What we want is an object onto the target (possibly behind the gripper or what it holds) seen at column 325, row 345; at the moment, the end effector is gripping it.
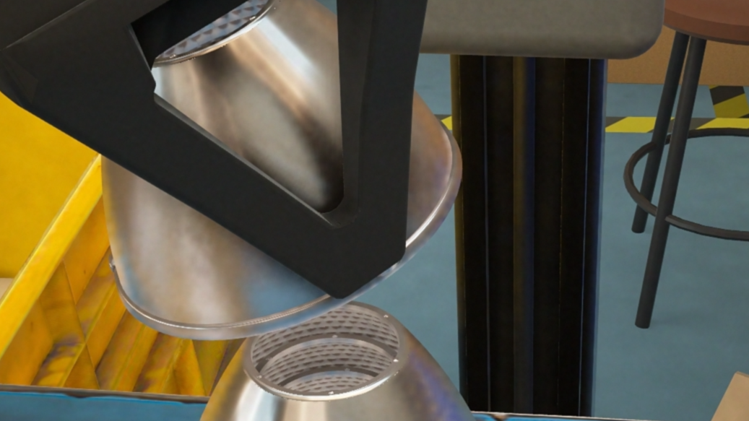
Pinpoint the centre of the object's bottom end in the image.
(287, 211)

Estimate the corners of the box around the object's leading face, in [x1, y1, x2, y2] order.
[117, 106, 463, 341]

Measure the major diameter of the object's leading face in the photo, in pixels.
369 px

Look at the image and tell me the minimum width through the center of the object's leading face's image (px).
193 px

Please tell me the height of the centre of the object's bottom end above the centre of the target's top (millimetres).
20.8 mm

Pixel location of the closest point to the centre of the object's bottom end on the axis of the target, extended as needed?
(316, 253)

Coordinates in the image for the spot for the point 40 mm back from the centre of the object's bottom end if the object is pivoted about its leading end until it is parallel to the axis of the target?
(267, 19)

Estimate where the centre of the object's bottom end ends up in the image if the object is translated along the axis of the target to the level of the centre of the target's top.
(297, 300)

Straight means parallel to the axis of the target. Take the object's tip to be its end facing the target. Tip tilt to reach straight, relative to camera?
3.7° toward the camera.

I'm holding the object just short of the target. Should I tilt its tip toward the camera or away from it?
Toward the camera.

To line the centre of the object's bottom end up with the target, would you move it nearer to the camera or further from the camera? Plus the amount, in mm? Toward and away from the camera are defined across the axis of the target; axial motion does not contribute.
Nearer, 16.6 mm

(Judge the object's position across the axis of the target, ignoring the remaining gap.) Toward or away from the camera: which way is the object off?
Away from the camera

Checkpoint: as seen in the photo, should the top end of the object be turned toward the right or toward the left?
right

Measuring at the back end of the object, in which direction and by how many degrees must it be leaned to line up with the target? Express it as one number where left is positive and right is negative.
-16.0°
